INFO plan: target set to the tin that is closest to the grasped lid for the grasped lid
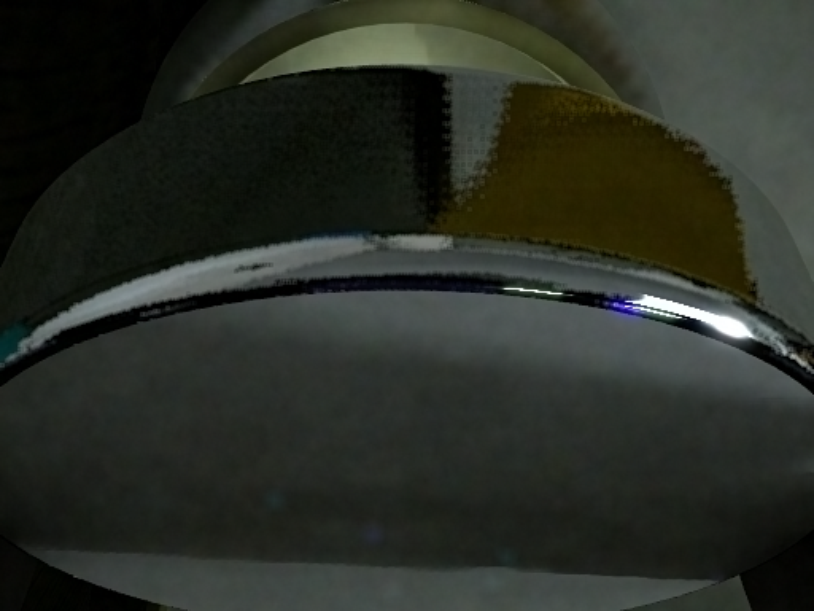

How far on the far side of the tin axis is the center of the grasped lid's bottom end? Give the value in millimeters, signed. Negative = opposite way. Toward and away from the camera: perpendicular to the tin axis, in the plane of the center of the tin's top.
0.9
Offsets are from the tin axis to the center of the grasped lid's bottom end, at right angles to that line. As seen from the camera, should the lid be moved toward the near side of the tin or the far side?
near
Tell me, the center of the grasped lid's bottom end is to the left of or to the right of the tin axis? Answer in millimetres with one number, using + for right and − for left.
0.0
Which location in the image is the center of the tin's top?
(404, 287)
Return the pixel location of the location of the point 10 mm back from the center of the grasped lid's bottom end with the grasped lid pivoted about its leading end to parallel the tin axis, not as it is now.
(405, 448)
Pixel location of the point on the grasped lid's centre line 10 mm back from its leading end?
(404, 491)
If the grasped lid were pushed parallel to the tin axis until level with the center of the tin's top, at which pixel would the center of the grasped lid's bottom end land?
(403, 294)
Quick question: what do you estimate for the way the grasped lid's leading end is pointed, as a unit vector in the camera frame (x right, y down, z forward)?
[0.00, -0.80, 0.61]
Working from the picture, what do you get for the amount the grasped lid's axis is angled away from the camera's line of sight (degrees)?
59
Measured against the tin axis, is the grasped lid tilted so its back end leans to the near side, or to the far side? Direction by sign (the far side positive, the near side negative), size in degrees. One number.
30
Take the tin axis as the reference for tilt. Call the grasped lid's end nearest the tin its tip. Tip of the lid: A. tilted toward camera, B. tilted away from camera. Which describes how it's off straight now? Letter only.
A
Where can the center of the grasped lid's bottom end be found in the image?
(404, 382)
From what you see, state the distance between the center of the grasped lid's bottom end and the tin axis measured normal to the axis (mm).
0.9
